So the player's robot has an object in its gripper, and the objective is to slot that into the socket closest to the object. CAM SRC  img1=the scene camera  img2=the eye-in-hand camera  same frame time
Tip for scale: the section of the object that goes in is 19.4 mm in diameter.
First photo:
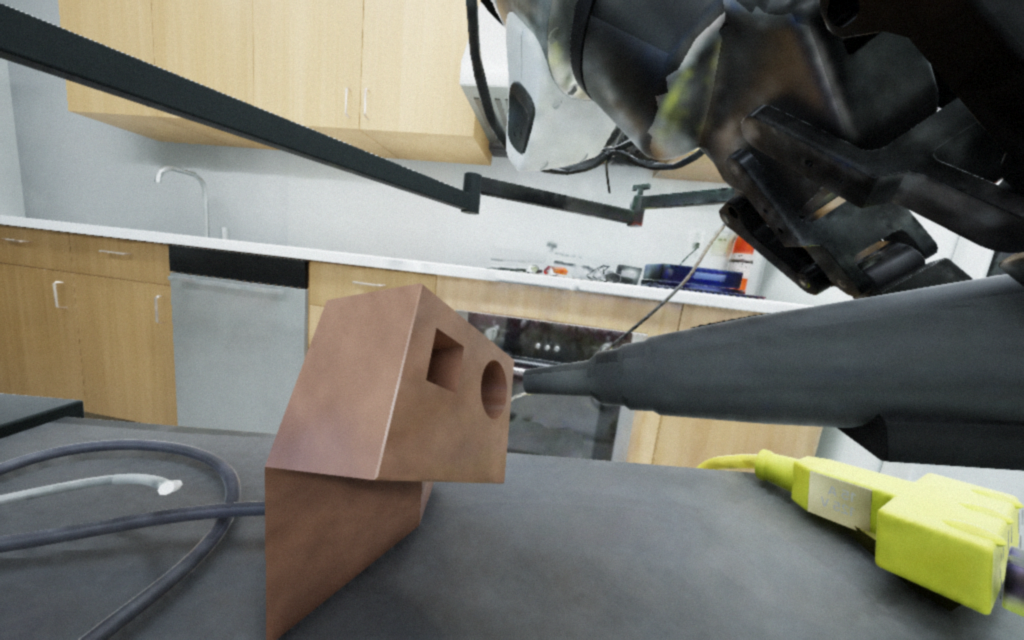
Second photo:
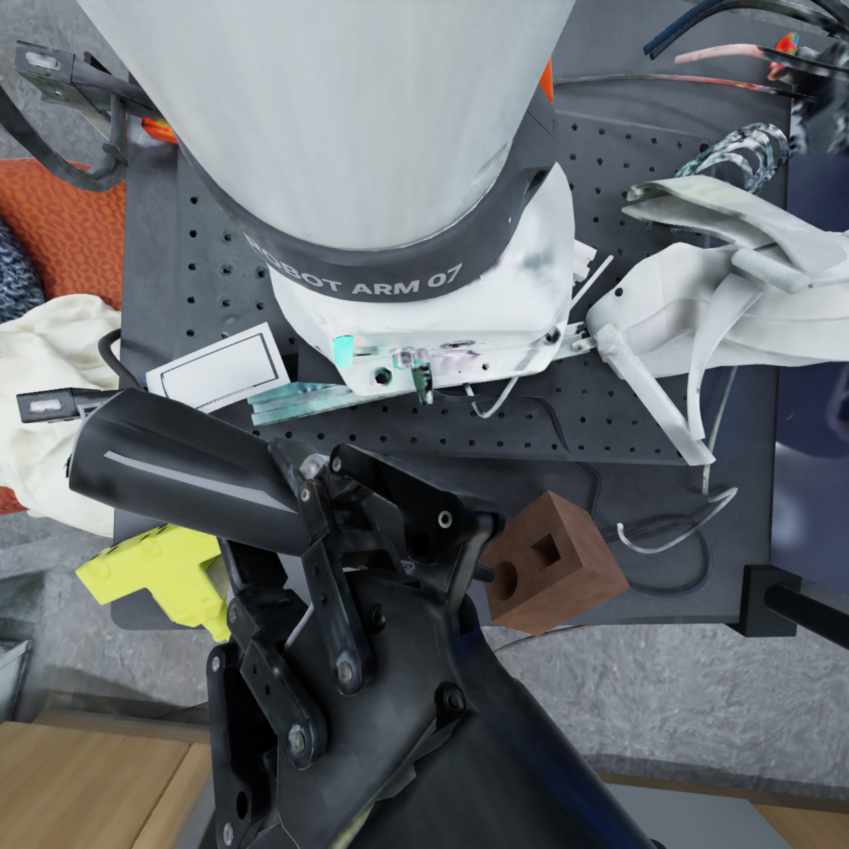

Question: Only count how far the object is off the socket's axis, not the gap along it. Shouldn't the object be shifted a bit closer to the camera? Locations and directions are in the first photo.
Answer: No
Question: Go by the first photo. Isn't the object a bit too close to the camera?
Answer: Yes
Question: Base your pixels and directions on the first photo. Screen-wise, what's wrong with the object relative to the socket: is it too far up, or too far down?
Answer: It's too far up on the screen.
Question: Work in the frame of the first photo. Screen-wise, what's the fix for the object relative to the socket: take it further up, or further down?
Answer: Take it further down on the screen.
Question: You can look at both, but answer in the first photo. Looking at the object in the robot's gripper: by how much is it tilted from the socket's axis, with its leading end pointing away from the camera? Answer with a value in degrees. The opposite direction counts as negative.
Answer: -1
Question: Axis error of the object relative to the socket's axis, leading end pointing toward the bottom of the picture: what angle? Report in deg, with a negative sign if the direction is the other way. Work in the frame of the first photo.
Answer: 1
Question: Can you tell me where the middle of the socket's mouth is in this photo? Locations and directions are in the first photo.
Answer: (494, 389)
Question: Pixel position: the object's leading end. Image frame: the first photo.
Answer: (527, 381)
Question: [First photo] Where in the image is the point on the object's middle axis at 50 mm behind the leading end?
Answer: (657, 374)
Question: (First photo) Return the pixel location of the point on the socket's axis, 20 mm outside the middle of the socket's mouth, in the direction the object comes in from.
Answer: (538, 388)
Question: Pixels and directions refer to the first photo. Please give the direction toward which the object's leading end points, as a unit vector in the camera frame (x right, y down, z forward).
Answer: [-0.92, 0.12, 0.38]
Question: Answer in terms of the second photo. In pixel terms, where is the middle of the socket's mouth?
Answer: (503, 580)
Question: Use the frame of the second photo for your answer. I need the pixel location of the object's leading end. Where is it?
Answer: (489, 575)
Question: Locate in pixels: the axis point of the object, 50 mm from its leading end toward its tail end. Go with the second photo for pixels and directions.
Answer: (427, 553)
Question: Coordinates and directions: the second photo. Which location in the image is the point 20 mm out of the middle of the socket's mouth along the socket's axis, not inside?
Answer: (481, 571)
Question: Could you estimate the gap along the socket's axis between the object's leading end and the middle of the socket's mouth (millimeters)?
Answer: 16.0 mm
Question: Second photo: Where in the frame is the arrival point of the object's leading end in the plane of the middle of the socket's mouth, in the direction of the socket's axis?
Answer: (507, 581)
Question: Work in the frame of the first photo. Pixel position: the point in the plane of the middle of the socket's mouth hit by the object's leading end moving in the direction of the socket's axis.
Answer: (492, 382)
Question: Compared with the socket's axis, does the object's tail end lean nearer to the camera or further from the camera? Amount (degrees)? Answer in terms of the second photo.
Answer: Nearer, 1°
